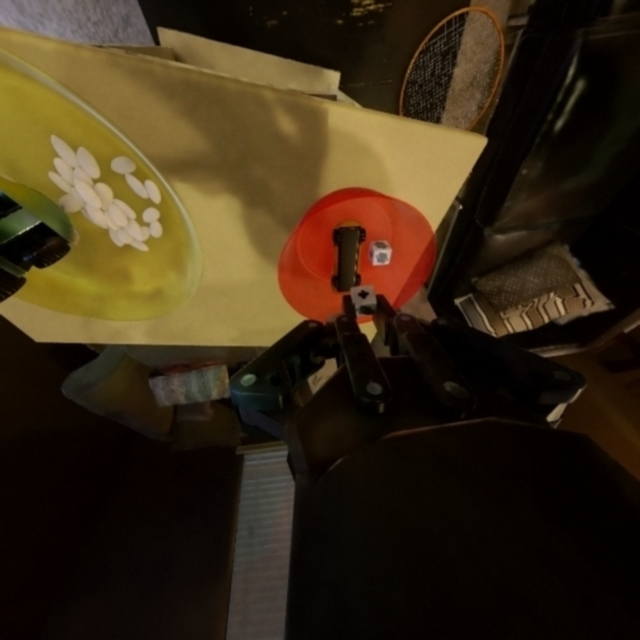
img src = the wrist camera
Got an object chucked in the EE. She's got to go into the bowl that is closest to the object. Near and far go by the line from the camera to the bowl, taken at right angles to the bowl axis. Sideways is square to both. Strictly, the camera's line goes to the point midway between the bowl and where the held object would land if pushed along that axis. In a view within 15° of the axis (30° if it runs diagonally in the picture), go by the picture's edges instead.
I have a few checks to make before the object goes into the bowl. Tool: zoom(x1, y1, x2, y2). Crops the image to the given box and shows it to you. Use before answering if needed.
zoom(240, 130, 510, 400)
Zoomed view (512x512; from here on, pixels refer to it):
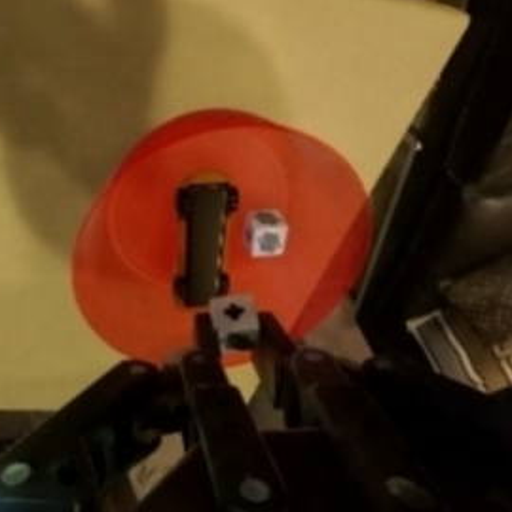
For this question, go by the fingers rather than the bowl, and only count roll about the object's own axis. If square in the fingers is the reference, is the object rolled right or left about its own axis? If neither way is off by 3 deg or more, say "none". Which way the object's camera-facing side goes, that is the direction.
left
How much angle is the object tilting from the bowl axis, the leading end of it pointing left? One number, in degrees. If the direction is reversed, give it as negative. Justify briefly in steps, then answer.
Leading end at x=230, y=307
10 mm back along its center line: x=234, y=328
If it were straight, that would be at x=236, y=325
The difference has a component of 3.6 px left
At about 2.75 px/mm, that's 3.6 / 2.75 = 1.3 mm
Its rear end leans asin(1.3 / 10) = 7° that way, so its leading end points right
Answer: -7
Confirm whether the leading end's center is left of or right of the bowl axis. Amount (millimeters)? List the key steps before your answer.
Leading end at x=230, y=307, bowl at x=219, y=278
Gap along the axis ≈ 17.3 mm
Pushed straight in, it lands at x=221, y=278
Its miss has a component of 1.6 px right
Scale that way ≈ 2.49 px/mm
Offset = 1.6 / 2.49 = 0.6 mm
Answer: right, 0.6 mm
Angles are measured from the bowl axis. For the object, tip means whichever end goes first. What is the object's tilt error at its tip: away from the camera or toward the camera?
The tip is off by 8° toward the camera.
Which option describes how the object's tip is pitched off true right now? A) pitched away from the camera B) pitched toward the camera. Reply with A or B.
B
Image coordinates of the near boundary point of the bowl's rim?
x=175, y=142
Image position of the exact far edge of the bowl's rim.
x=246, y=361
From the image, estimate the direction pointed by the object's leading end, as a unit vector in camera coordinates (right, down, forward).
[-0.03, -0.87, 0.50]
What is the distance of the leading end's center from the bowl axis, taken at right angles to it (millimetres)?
0.7 mm
